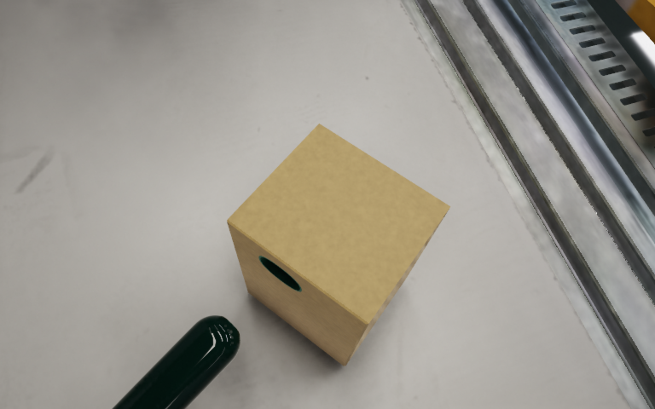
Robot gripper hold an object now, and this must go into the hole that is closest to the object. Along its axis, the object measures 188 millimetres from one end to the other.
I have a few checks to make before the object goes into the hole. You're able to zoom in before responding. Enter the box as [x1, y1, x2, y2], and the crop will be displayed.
[150, 169, 390, 409]
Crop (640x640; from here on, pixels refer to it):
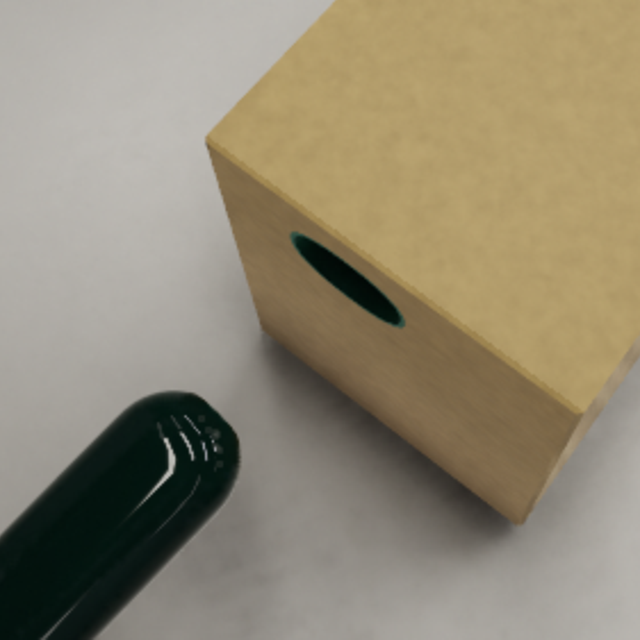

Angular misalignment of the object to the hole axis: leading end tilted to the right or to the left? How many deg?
4° right

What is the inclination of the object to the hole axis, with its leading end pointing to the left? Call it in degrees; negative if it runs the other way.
-4

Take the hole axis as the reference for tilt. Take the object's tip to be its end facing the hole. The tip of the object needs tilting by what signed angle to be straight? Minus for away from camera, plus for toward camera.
-3°

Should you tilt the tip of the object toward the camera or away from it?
away

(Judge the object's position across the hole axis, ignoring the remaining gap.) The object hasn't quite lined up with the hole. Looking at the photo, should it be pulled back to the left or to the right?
It should be pulled back to the right.
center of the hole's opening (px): (346, 280)
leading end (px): (218, 411)
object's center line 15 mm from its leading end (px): (108, 524)
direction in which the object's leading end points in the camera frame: [0.66, -0.66, 0.35]
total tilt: 5°
